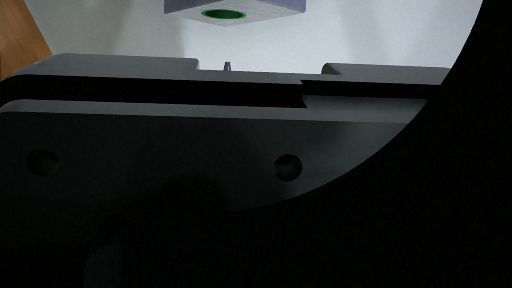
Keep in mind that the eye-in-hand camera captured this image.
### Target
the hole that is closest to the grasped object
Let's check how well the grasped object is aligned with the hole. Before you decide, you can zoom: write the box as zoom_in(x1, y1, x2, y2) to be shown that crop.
zoom_in(180, 0, 280, 100)
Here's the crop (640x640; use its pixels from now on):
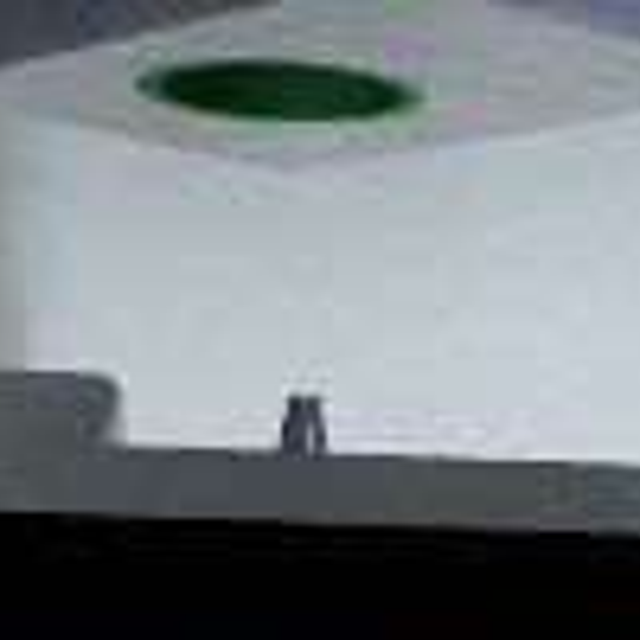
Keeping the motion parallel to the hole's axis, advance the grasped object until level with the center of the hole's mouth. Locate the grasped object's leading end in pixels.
[317, 85]
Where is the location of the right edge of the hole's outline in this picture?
[403, 99]
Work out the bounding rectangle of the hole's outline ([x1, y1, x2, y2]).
[157, 64, 401, 119]
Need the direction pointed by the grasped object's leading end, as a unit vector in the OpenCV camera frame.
[0.03, -1.00, -0.07]
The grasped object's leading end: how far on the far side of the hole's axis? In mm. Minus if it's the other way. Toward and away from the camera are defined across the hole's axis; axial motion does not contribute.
-1.9
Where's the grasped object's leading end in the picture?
[304, 396]
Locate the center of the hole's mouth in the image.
[280, 92]
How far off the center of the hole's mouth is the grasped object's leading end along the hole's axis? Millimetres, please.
13.6 mm
